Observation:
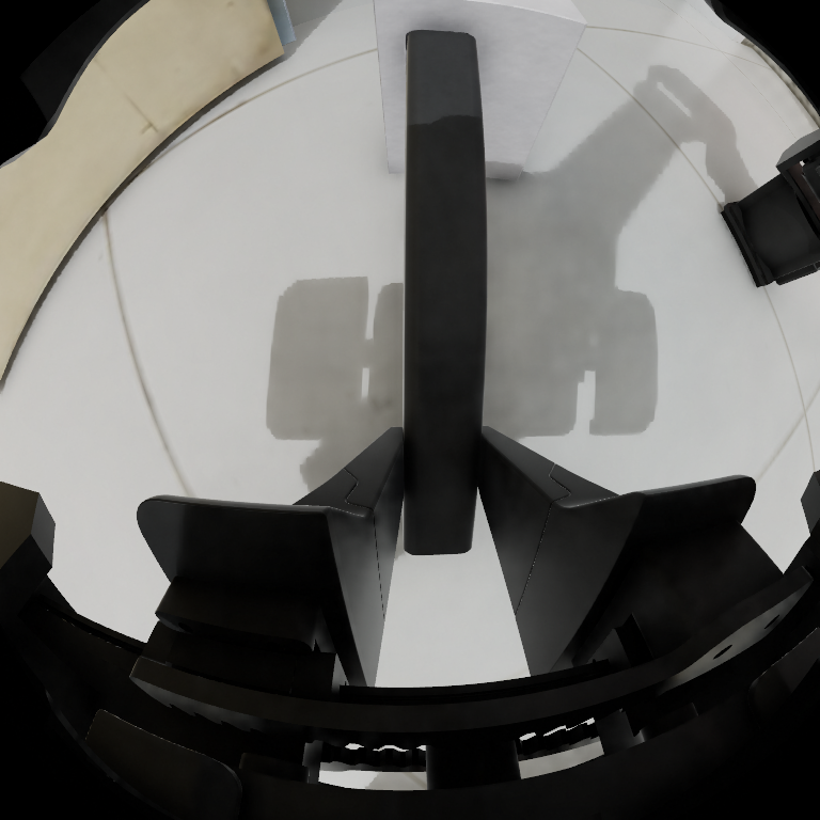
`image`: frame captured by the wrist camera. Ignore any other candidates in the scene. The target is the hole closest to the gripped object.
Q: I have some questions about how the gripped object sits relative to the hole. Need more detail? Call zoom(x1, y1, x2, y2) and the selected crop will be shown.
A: zoom(280, 0, 610, 330)
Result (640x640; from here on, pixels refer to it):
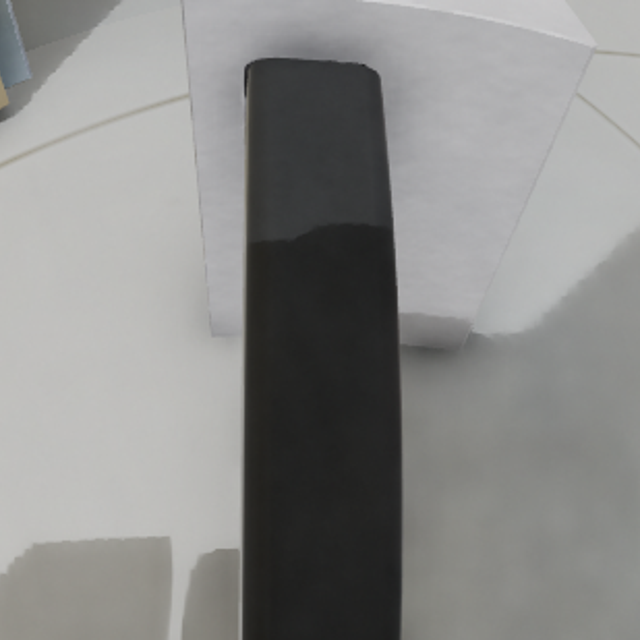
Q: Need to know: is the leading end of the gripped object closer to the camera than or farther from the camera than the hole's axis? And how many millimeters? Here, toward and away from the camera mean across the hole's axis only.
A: 5.6 mm closer
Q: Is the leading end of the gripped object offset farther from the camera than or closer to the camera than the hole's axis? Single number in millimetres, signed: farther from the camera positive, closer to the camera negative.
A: -5.6
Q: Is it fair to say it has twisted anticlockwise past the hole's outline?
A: No
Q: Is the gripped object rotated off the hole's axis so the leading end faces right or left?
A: right
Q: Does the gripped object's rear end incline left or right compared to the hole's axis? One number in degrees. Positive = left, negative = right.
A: 2
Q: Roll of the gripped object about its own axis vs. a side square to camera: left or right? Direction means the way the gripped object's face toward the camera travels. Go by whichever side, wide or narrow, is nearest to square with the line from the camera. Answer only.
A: right
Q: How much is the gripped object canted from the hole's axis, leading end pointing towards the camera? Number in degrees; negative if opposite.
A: 15
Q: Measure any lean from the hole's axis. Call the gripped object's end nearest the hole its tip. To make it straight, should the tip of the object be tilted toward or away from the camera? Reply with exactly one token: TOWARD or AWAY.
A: AWAY
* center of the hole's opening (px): (308, 109)
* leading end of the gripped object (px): (310, 97)
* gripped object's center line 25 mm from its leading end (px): (313, 193)
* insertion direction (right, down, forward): [0.01, -1.00, 0.02]
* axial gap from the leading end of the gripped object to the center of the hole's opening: 4.6 mm
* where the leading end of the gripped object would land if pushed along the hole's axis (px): (309, 87)
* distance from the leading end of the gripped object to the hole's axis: 5.6 mm
